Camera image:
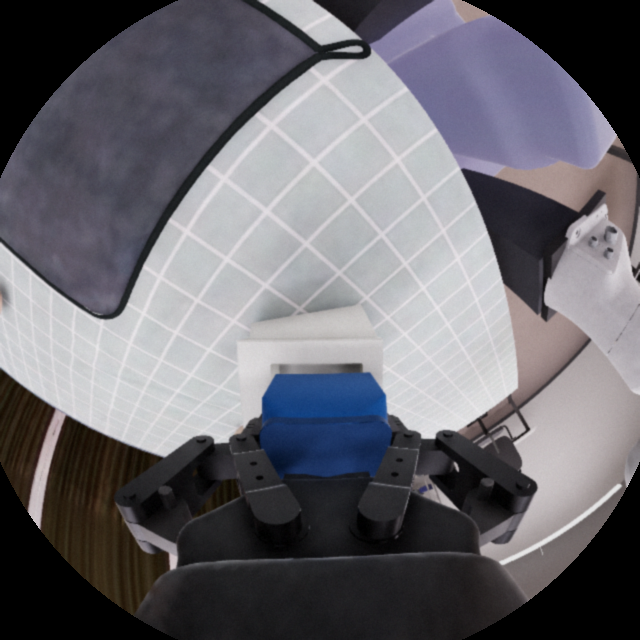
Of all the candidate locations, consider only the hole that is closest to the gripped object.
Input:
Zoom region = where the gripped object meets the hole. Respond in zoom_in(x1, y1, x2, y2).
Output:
zoom_in(230, 350, 420, 540)
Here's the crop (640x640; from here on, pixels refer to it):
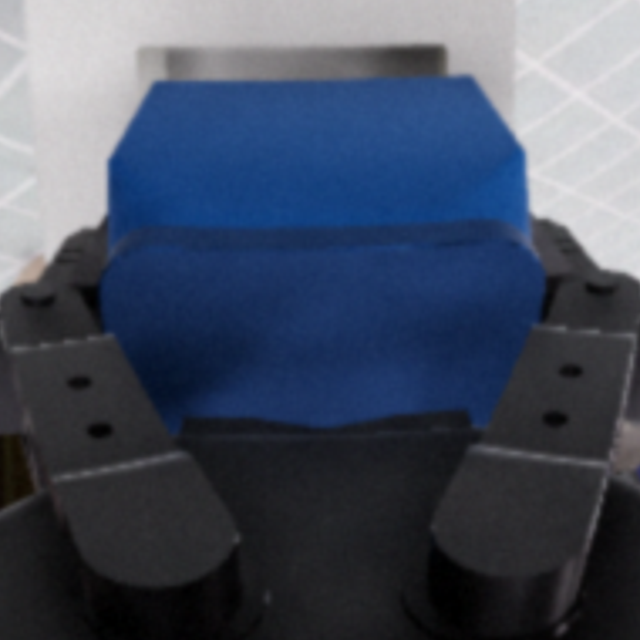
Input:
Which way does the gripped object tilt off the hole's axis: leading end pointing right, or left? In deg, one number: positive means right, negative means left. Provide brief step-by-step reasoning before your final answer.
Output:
Leading end at [315, 224]
50 mm back along its center line: [321, 377]
If it were straight, that would be at [289, 352]
The difference has a component of 38.2 px right
At about 6.96 px/mm, that's 38.2 / 6.96 = 5.5 mm
Its rear end leans asin(5.5 / 50) = 6° that way, so its leading end points left
Final answer: -6
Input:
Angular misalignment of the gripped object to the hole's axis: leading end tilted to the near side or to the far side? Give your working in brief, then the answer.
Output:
Leading end at [315, 224]
50 mm back along its center line: [321, 377]
If it were straight, that would be at [289, 352]
The difference has a component of 18.3 px to the far side
At about 5.58 px/mm, that's 18.3 / 5.58 = 3.3 mm
Its rear end leans asin(3.3 / 50) = 4° that way, so its leading end points to the near side
Final answer: Near side
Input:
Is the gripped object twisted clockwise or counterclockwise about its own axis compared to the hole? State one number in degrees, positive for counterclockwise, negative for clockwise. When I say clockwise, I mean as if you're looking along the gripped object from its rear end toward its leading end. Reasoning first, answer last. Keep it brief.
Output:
Across its leading end, its midline runs from [161, 223] to [468, 217]
Matched to the hole, that would run from [161, 225] to [468, 216]
So it's rolled about 1° clockwise
Final answer: -1
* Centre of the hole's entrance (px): [292, 195]
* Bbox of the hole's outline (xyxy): [135, 44, 447, 325]
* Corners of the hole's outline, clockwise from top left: [135, 45], [447, 44], [442, 325], [154, 318]
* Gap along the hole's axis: 9.6 mm
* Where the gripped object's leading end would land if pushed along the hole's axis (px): [318, 207]
